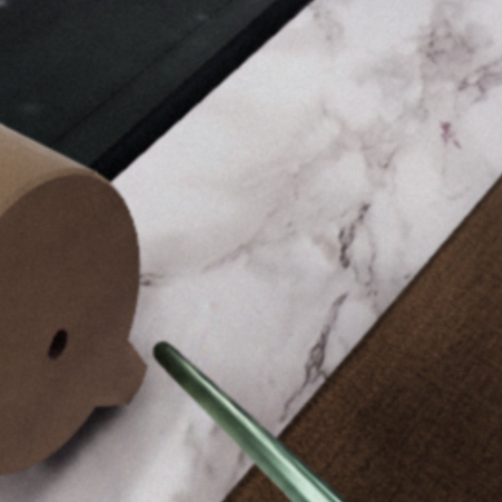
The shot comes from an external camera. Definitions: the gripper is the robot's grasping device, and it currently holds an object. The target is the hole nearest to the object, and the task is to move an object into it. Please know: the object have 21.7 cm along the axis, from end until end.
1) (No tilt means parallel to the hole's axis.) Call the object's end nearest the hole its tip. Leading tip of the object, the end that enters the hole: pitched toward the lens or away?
Away

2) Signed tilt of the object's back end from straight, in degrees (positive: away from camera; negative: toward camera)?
-6°

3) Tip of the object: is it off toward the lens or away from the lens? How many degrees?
Away from the lens, 6°

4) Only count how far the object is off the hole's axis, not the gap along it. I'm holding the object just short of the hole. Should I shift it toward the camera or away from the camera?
I should shift it away from the camera.

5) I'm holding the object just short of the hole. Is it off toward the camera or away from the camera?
It's off toward the camera.

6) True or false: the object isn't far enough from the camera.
True

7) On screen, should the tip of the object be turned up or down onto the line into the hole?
down

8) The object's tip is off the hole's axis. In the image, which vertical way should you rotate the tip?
Down

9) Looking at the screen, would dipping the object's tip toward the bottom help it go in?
Yes

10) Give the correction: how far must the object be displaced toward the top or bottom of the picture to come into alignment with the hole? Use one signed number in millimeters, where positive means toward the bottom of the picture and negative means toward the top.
+6.6 mm

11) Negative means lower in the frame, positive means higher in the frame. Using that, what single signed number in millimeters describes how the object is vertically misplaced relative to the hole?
+6.6 mm
